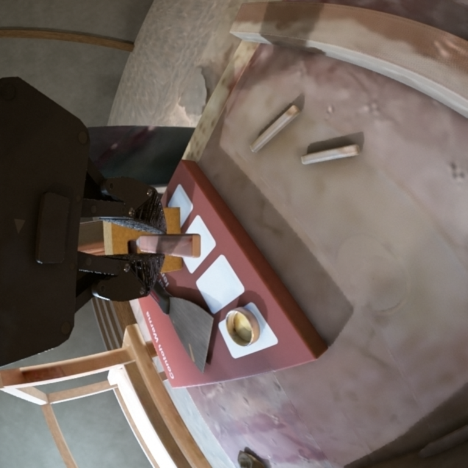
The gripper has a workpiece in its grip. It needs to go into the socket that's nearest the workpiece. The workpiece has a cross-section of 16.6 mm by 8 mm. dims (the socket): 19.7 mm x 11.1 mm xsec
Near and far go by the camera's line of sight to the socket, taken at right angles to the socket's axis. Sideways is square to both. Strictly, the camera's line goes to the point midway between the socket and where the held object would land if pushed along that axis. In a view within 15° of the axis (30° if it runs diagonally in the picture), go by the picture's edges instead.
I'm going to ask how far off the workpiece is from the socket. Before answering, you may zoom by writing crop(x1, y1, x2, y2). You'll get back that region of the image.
crop(70, 190, 170, 290)
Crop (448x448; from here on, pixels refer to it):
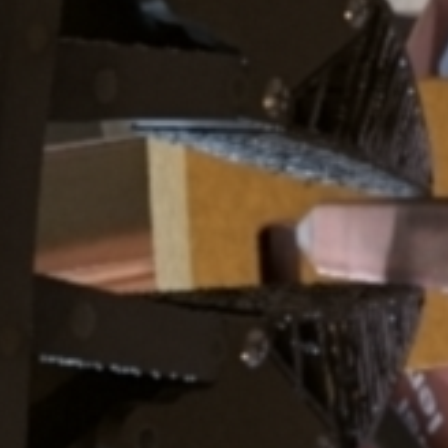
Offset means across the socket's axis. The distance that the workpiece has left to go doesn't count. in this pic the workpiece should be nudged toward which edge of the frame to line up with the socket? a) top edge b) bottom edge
b
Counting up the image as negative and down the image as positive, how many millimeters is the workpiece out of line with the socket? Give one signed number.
-8 mm
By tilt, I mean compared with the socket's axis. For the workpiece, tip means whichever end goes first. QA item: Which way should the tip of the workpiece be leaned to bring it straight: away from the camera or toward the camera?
The tip should be leaned 2° toward the camera.
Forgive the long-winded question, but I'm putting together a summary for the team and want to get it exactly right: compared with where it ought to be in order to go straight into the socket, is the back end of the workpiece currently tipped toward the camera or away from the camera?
Toward
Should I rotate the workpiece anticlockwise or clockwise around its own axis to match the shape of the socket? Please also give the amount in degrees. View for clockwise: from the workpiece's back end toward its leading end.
Anticlockwise, 5 degrees
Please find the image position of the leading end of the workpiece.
(299, 234)
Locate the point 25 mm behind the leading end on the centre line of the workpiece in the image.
(335, 236)
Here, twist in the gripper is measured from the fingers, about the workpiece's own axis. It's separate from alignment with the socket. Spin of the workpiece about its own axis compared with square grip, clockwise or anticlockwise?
Anticlockwise
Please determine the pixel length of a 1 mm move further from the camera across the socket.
3.6
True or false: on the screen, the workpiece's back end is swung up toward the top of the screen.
True
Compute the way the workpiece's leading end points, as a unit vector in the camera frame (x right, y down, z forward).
[-0.67, 0.01, 0.74]
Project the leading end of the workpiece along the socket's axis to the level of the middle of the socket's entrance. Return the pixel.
(281, 228)
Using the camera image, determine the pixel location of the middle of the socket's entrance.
(279, 263)
